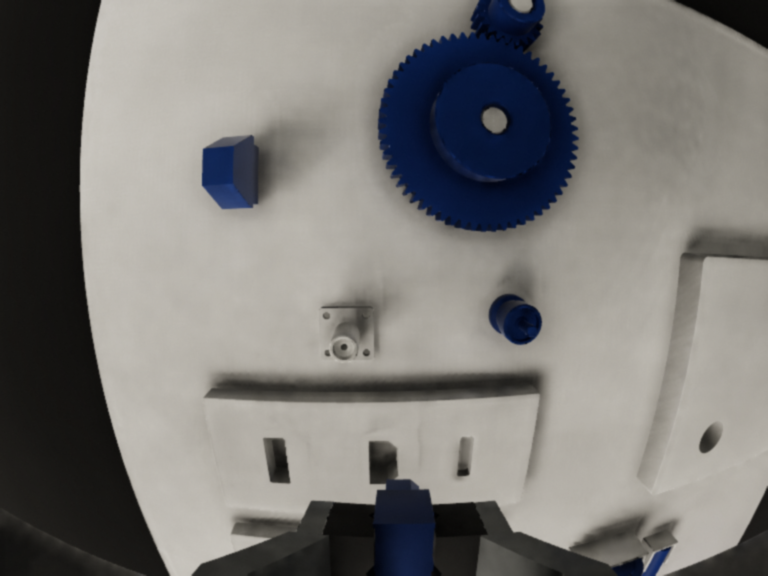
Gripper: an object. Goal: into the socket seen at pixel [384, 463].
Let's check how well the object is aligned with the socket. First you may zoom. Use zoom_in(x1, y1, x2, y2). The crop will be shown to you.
zoom_in(250, 286, 540, 576)
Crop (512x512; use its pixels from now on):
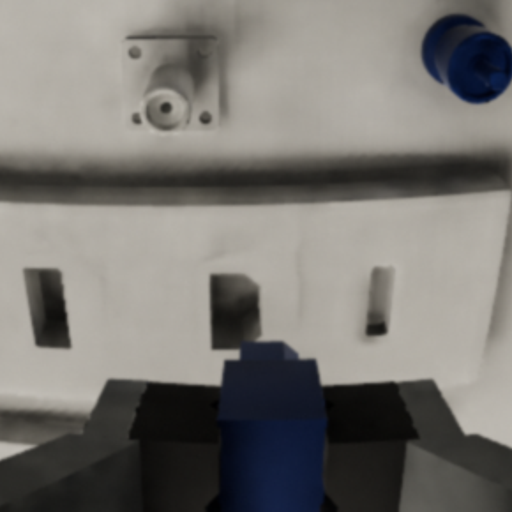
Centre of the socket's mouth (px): (236, 313)
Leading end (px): (269, 390)
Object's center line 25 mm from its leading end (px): (271, 487)
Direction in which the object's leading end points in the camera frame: [0.03, 0.07, 1.00]
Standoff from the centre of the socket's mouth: 34.9 mm
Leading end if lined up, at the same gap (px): (244, 438)
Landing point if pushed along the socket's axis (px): (255, 269)
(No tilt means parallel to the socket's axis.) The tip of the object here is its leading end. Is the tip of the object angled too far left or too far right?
Too far right
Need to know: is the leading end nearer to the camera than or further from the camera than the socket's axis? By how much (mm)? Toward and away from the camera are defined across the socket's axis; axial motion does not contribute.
Nearer, 10.0 mm
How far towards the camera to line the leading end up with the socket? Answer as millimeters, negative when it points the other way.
-10.0
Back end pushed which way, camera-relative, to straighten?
Away from the camera.
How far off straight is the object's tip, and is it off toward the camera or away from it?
14°, away from the camera
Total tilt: 14°
